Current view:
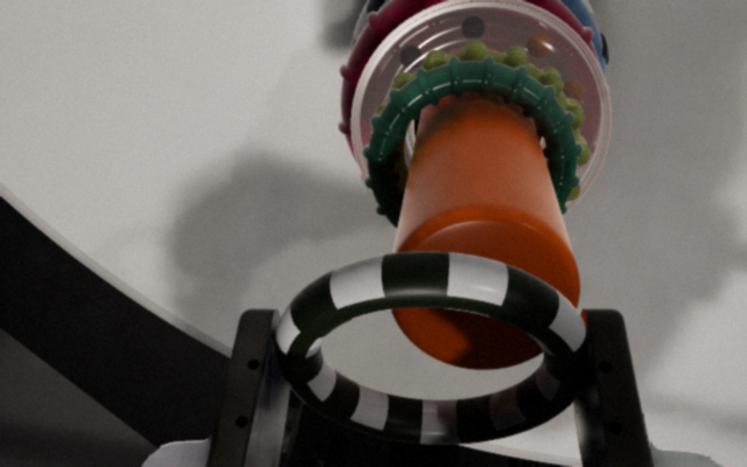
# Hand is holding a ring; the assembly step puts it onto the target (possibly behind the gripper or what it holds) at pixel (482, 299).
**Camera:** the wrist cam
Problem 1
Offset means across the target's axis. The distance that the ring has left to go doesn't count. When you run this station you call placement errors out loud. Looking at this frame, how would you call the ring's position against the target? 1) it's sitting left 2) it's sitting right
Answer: 1
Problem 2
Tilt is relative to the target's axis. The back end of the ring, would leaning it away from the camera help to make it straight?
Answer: No
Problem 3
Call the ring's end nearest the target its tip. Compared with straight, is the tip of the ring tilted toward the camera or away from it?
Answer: The tip is tilted 21° toward the camera.
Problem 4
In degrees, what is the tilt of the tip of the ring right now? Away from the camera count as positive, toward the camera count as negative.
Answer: -21°
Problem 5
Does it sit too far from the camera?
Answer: Yes.
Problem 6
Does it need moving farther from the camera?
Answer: No.
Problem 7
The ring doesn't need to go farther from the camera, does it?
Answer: No, it doesn't.
